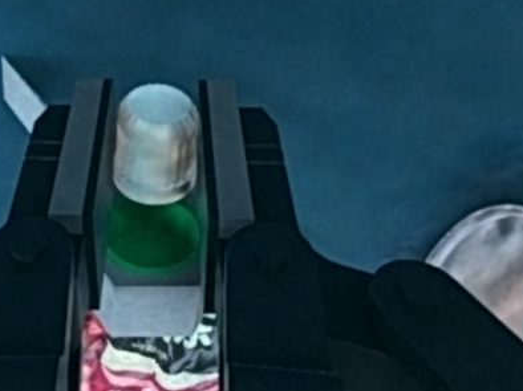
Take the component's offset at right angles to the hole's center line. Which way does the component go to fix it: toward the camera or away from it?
Away from the camera, 2.1 mm.

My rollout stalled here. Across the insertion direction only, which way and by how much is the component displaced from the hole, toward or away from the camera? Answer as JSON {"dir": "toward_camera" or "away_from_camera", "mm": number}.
{"dir": "toward_camera", "mm": 2.1}

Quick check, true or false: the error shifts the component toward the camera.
True
